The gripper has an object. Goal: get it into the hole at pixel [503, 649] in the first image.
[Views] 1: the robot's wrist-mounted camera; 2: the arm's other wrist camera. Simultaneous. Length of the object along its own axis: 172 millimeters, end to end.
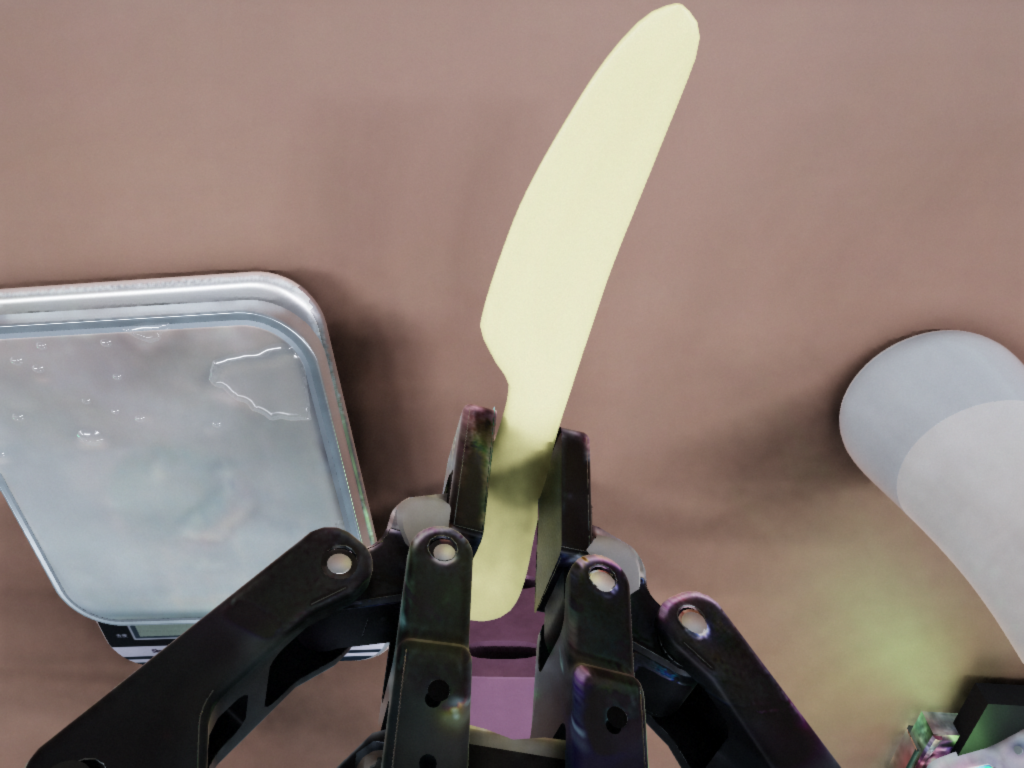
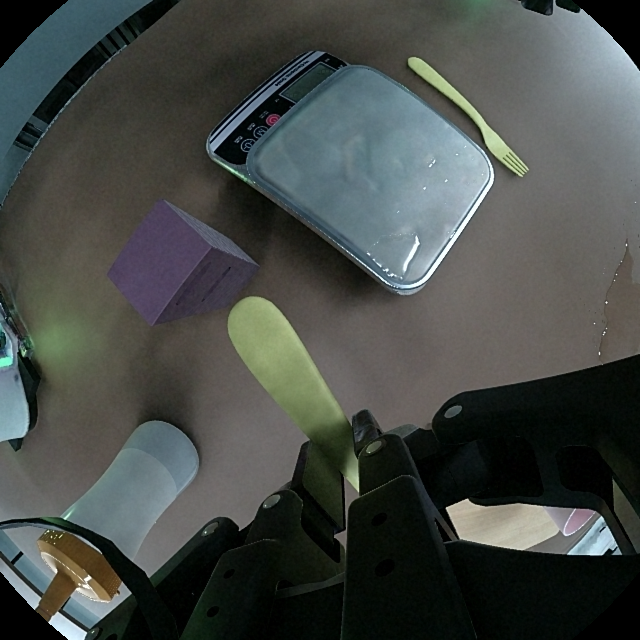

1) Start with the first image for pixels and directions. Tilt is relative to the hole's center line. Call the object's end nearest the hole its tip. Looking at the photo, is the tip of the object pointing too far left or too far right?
It's pointing too far left.

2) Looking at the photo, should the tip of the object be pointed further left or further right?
It should be pointed further right.

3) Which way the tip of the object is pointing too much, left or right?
It points too much to the left.

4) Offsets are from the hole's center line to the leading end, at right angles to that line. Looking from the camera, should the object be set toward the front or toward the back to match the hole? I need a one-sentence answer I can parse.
It should be set toward the back.

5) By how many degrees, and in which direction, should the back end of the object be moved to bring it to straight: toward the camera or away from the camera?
11°, away from the camera

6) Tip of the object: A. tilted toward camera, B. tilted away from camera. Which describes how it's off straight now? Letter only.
B

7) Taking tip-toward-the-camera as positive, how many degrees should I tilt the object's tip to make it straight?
11 degrees

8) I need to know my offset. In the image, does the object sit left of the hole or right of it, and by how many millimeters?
Left of it, 9 mm

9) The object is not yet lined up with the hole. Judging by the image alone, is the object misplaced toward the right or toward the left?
Toward the left
